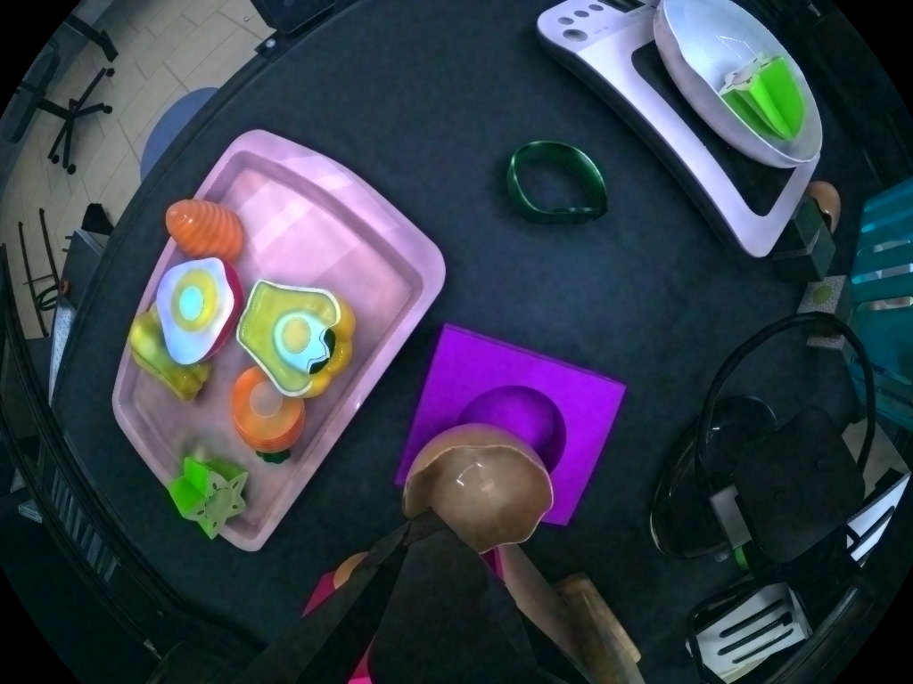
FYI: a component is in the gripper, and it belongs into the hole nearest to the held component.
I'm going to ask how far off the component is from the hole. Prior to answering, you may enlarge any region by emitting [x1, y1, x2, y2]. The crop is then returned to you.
[300, 330, 600, 630]
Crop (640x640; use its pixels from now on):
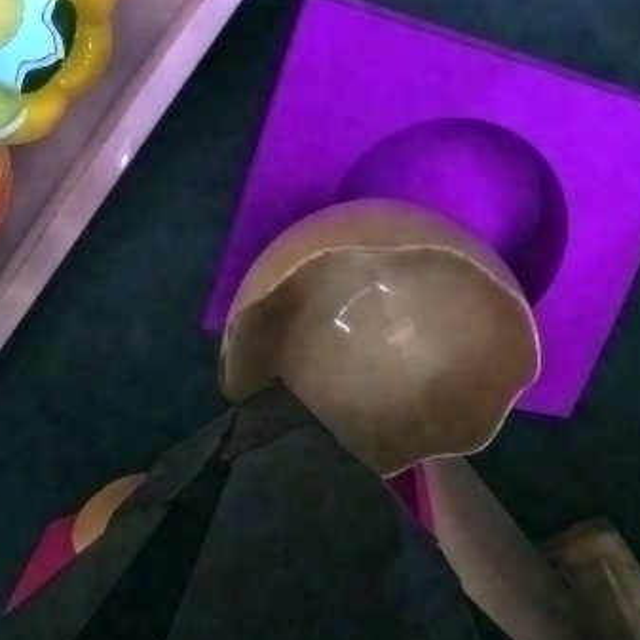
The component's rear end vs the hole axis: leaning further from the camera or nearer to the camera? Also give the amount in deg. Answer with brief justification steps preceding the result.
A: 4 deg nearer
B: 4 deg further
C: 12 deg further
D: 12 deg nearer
Leading end at x=370, y=260
30 mm back along its center line: x=381, y=380
If it were straight, that would be at x=380, y=344
The difference has a component of 38.1 px further from the camera
At about 6.17 px/mm, that's 38.1 / 6.17 = 6.2 mm
Its rear end leans asin(6.2 / 30) = 12° that way, so its leading end points nearer to the camera
Answer: C
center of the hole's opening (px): x=448, y=239
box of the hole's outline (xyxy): [323, 117, 567, 347]
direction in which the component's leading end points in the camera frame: [-0.01, -0.29, 0.96]
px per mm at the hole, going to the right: 5.6
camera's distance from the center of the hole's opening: 13.6 cm
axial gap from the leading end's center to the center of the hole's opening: 5.4 mm
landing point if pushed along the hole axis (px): x=368, y=249
